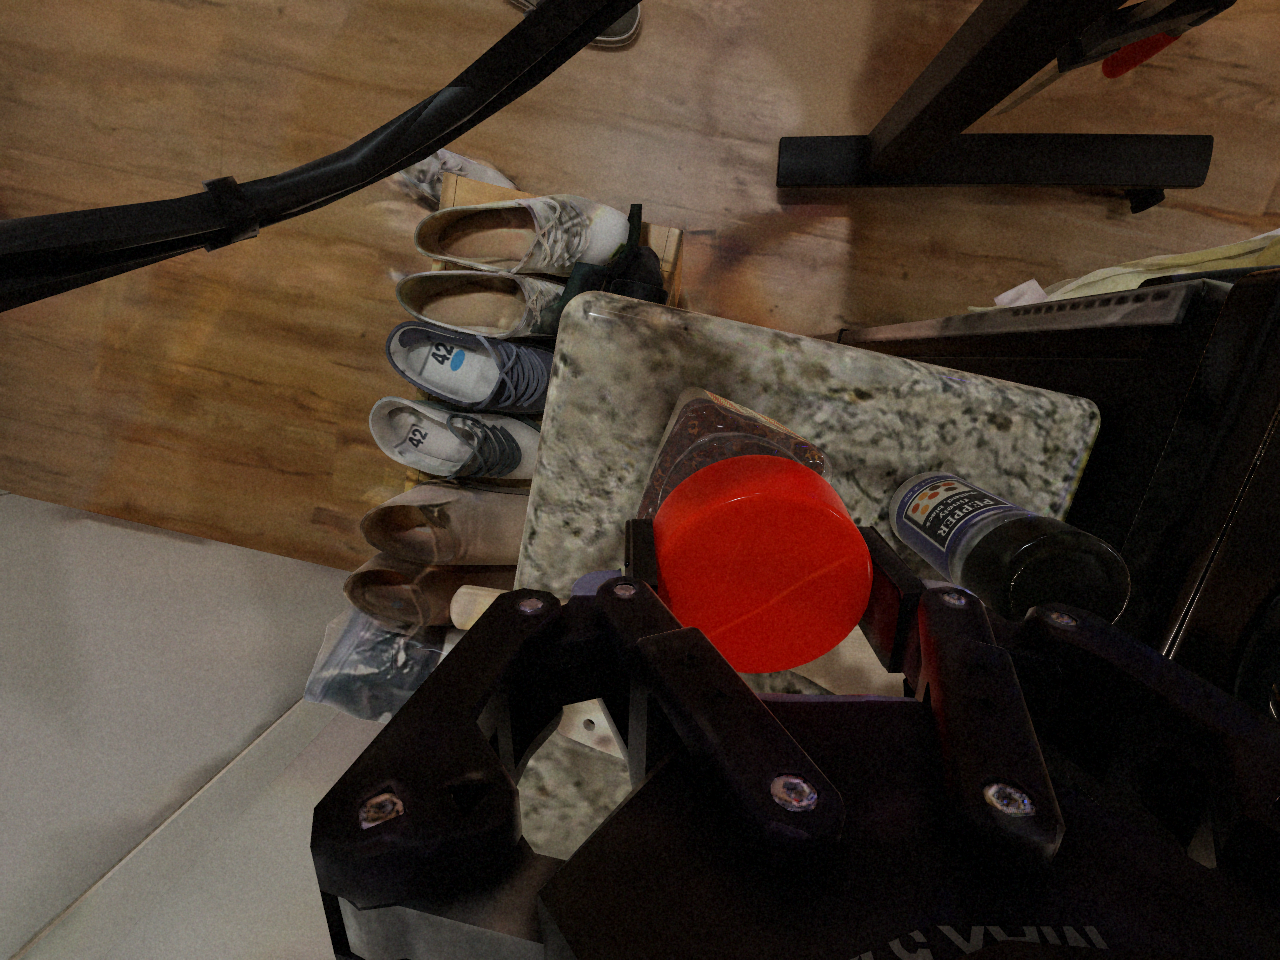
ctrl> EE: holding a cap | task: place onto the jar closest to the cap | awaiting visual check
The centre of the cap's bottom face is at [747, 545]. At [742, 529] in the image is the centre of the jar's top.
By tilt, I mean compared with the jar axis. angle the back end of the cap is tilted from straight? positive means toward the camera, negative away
-14°
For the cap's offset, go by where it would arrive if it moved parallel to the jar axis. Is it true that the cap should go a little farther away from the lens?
No
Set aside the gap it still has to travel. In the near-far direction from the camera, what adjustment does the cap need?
Move it nearer the camera.
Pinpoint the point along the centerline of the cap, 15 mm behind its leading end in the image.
[756, 576]
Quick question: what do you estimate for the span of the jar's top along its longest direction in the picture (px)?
173 px
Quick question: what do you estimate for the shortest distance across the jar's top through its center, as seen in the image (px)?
163 px
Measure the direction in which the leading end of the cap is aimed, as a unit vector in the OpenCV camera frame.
[0.01, -0.43, 0.90]
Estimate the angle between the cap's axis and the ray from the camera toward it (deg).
33 degrees
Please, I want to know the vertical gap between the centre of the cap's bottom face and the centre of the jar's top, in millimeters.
8 mm
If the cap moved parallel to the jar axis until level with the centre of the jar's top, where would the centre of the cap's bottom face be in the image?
[744, 536]
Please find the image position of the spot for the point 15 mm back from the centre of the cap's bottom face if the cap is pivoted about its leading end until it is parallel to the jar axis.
[754, 563]
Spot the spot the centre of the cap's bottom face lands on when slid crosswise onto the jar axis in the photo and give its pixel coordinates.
[745, 538]
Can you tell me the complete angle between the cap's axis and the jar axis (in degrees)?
14 degrees
